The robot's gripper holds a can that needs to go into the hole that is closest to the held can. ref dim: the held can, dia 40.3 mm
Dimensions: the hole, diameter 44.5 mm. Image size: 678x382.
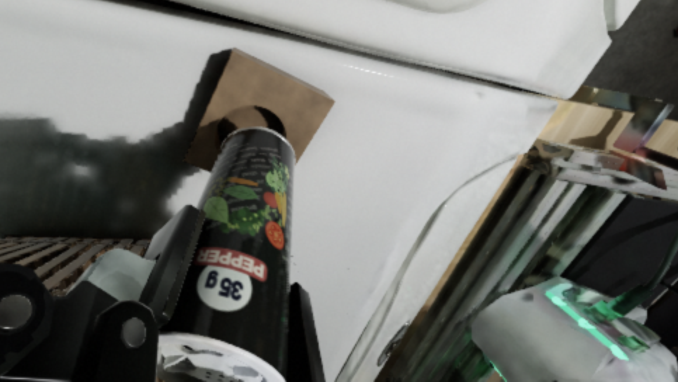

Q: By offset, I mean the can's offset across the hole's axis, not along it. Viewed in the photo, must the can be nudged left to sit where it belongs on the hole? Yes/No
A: Yes

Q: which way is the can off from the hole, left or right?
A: right

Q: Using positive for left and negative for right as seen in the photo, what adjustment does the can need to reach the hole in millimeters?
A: +3.4 mm

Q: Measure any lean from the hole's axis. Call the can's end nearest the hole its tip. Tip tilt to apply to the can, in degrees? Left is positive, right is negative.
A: +10°

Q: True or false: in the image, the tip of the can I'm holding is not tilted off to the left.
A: True

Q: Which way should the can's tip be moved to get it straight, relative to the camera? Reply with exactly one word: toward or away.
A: away
